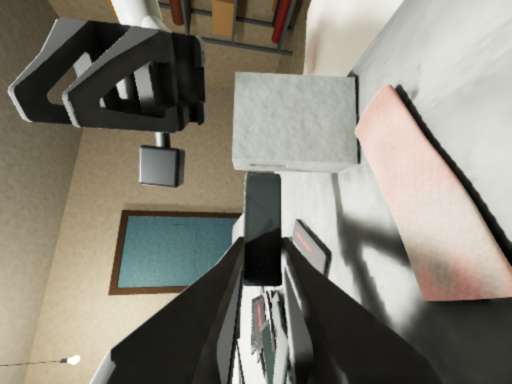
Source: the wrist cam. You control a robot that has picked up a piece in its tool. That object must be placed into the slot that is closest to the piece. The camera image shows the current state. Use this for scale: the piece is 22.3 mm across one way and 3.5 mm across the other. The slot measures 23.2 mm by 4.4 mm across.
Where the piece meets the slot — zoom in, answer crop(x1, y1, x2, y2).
crop(180, 90, 380, 290)
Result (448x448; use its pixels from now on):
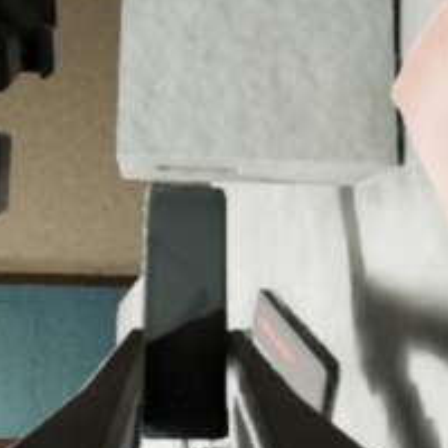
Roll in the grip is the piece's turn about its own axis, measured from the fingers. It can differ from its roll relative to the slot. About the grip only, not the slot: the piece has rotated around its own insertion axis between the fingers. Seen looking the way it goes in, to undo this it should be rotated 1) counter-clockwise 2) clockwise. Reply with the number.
1
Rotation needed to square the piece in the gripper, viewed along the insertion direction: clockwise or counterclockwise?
Counterclockwise
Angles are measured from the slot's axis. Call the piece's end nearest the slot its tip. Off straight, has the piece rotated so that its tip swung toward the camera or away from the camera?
Away from the camera
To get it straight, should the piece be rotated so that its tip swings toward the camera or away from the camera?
Toward the camera
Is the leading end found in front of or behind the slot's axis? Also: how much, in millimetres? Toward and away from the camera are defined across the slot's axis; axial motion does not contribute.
Can't tell exactly from this view: somewhere between 4.0 mm in front and 7.0 mm behind. I'd look again from closer, or from another side.
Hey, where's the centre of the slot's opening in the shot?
[199, 169]
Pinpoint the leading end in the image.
[186, 186]
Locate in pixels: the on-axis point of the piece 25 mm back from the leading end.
[184, 274]
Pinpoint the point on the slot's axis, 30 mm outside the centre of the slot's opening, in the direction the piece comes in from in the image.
[197, 279]
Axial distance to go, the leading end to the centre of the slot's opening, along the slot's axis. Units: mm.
4.2 mm
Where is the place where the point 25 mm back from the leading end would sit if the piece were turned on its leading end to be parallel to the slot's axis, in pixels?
[184, 275]
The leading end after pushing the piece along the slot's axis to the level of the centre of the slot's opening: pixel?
[186, 171]
